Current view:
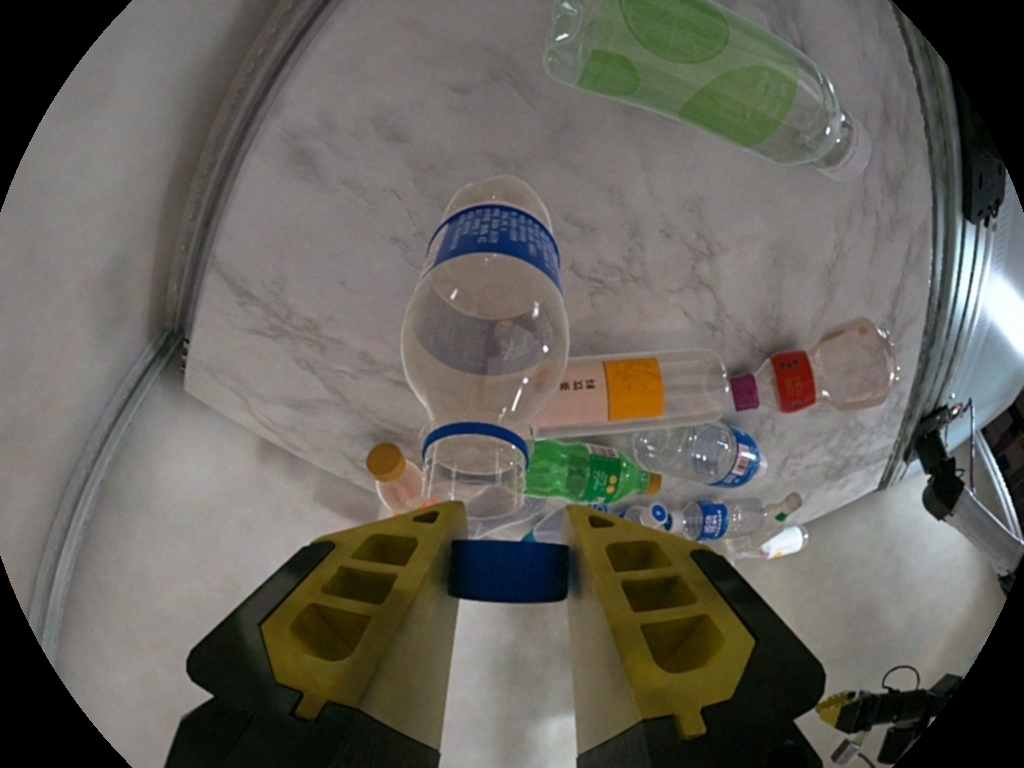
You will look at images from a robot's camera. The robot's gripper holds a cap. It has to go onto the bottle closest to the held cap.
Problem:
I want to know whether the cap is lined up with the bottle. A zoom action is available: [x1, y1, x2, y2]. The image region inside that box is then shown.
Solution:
[380, 390, 660, 670]
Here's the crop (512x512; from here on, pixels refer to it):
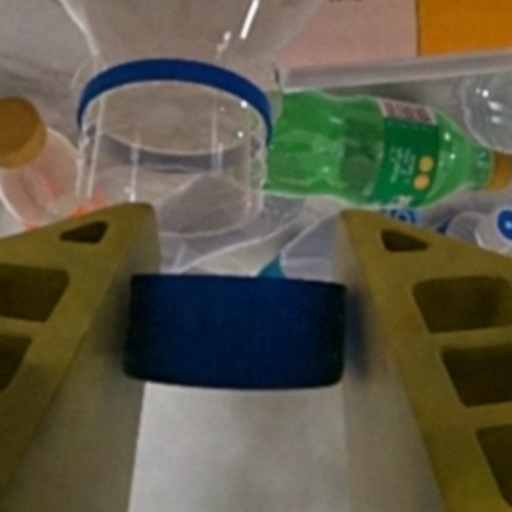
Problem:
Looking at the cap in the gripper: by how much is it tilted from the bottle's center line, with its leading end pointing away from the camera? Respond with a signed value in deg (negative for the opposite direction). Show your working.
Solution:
Leading end at [234, 285]
10 mm back along its center line: [230, 363]
If it were straight, that would be at [231, 362]
The difference has a component of 2.7 px away from the camera
At about 1.38 px/mm, that's 2.7 / 1.38 = 2.0 mm
Its rear end leans asin(2.0 / 10) = 12° that way, so its leading end points towards the camera
Final answer: -12
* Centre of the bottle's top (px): [169, 206]
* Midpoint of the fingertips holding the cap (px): [237, 237]
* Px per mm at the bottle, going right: 7.5
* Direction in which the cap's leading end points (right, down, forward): [0.04, -0.87, 0.50]
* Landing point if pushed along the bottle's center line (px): [236, 206]
